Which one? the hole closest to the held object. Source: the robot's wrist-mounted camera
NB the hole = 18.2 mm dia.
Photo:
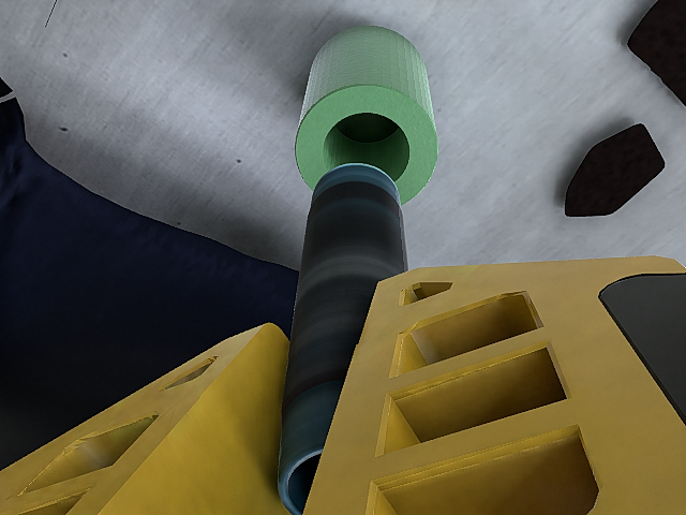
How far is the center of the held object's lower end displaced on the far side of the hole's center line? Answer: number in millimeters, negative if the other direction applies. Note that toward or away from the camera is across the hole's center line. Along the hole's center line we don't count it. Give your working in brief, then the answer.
Leading end at (355, 202), hole at (366, 153)
Gap along the axis ≈ 31.1 mm
Pushed straight in, it lands at (359, 125)
Its miss has a component of 27.8 px nearer to the camera
Scale that way ≈ 4.44 px/mm
Offset = 27.8 / 4.44 = 6.3 mm
Final answer: -6.3
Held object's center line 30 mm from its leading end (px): (353, 315)
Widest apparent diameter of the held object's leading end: 88 px
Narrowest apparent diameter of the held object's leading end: 77 px
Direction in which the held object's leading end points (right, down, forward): [0.02, -0.57, 0.82]
